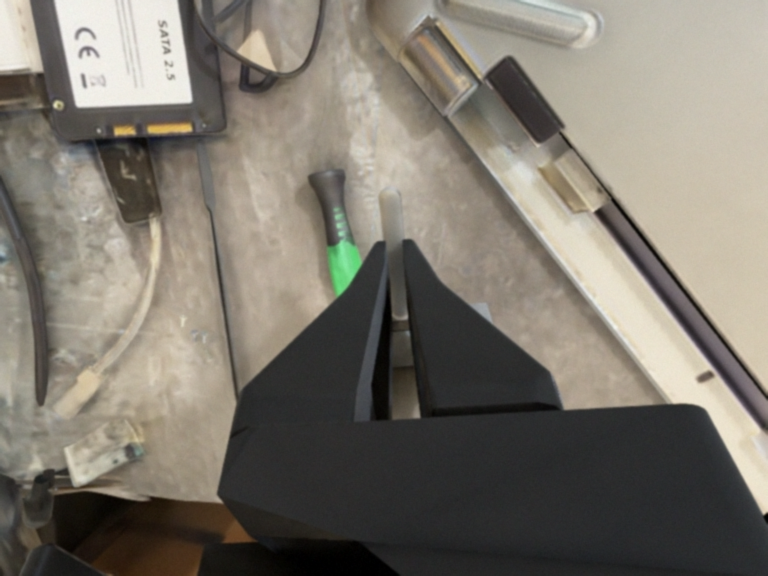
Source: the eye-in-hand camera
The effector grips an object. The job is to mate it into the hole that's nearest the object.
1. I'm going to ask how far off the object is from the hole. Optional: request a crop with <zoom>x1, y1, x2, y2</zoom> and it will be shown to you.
<zoom>350, 230, 470, 350</zoom>
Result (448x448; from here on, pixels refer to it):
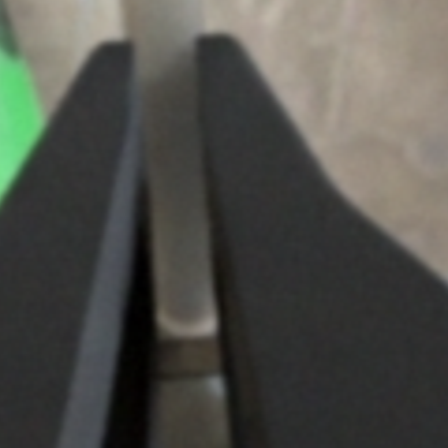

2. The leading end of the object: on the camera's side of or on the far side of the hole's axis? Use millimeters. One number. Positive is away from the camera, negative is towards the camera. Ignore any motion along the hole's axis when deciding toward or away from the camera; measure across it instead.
2

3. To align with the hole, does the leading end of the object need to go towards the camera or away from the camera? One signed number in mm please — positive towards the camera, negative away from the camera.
2

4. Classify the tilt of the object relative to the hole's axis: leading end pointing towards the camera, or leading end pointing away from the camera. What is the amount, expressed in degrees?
away, 1°
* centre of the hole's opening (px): (197, 357)
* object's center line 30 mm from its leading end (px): (164, 42)
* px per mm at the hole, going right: 11.5
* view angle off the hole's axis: 51°
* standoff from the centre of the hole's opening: 0 mm
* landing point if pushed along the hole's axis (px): (193, 341)
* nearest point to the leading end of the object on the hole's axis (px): (196, 352)
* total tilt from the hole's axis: 1°
